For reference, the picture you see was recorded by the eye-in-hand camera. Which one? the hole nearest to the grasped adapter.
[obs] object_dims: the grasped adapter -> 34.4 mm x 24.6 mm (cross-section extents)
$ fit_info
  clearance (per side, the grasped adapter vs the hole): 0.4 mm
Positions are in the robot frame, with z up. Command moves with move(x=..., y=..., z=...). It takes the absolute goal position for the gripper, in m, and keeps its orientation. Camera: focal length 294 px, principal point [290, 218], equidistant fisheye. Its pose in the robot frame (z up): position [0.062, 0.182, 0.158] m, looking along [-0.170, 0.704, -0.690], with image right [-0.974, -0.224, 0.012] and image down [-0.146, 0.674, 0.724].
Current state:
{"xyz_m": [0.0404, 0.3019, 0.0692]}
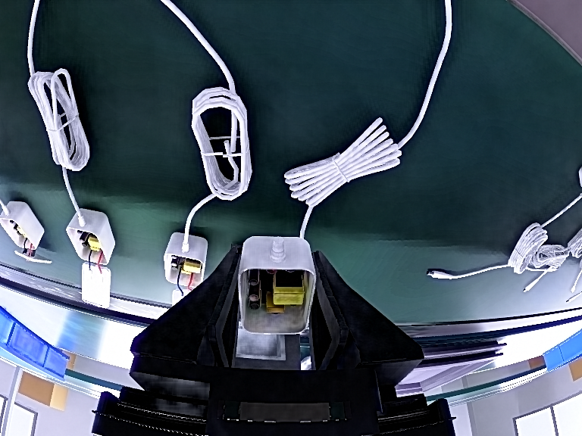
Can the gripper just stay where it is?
move(x=0.0404, y=0.3019, z=0.0692)
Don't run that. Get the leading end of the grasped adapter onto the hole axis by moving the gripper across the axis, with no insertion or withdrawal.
move(x=0.0435, y=0.3019, z=0.0641)
